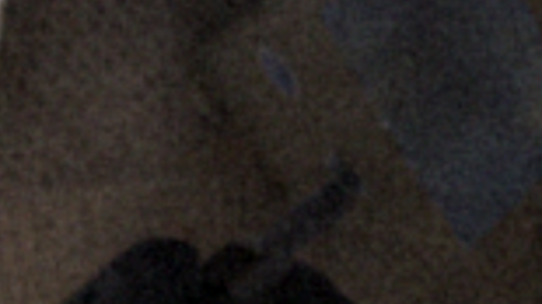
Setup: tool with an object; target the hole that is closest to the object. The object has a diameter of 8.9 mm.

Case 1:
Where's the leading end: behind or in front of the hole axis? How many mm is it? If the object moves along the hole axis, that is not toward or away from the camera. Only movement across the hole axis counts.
Unclear from this view: somewhere between 8.0 mm in front and 3.0 mm behind. I'd look again from closer, or from another side.
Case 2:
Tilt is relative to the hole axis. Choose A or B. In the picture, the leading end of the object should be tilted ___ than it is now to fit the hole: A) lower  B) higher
B
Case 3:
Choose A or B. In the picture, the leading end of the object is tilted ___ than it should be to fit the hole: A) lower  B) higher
A
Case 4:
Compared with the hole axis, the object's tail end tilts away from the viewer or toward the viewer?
Away
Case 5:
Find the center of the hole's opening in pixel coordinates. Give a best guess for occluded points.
x=345, y=174
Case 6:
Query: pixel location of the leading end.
x=345, y=191
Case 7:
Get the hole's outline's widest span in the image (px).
48
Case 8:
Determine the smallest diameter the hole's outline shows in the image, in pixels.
18
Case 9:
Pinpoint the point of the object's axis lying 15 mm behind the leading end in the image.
x=296, y=229
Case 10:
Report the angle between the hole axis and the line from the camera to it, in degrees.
69
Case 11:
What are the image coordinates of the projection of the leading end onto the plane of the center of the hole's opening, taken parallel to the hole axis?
x=354, y=183
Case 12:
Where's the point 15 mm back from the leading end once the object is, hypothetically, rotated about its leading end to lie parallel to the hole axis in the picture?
x=300, y=231
